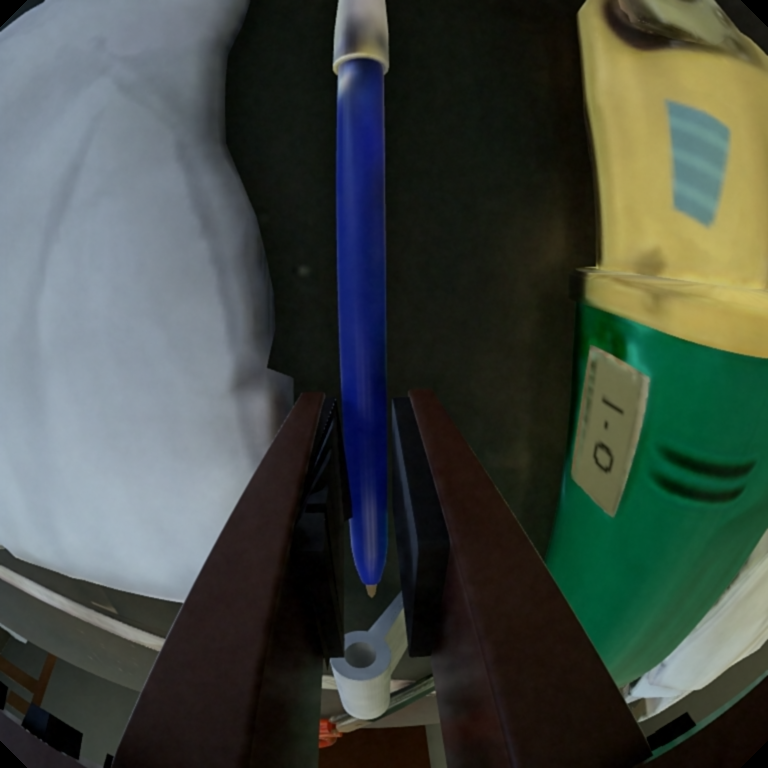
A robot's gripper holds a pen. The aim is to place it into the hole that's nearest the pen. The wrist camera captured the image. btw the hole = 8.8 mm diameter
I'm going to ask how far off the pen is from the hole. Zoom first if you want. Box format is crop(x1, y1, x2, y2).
crop(250, 520, 430, 700)
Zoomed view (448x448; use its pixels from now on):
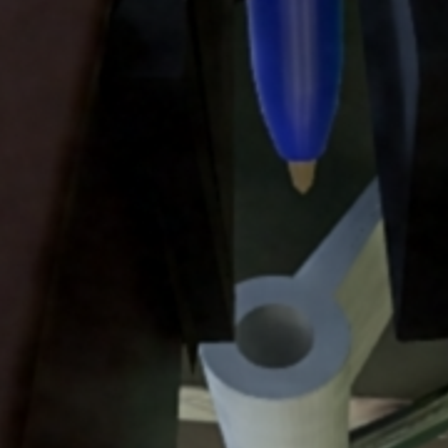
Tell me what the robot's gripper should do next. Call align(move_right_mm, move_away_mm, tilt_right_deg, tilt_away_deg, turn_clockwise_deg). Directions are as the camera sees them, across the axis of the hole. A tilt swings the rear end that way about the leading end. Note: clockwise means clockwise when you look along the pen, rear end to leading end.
align(-4.2, -8.4, 0, -3, 0)
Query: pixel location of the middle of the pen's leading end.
(303, 194)
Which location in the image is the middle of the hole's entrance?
(274, 335)
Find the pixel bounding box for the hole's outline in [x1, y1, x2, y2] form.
[234, 303, 314, 368]
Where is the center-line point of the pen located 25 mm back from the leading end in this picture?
(295, 18)
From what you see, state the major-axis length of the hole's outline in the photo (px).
80 px
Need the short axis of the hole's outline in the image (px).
65 px
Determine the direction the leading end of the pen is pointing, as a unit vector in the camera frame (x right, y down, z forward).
[0.01, 0.96, 0.30]
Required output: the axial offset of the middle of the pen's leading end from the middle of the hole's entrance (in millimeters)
17.4 mm
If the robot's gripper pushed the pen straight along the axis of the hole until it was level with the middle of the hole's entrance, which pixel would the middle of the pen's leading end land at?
(306, 273)
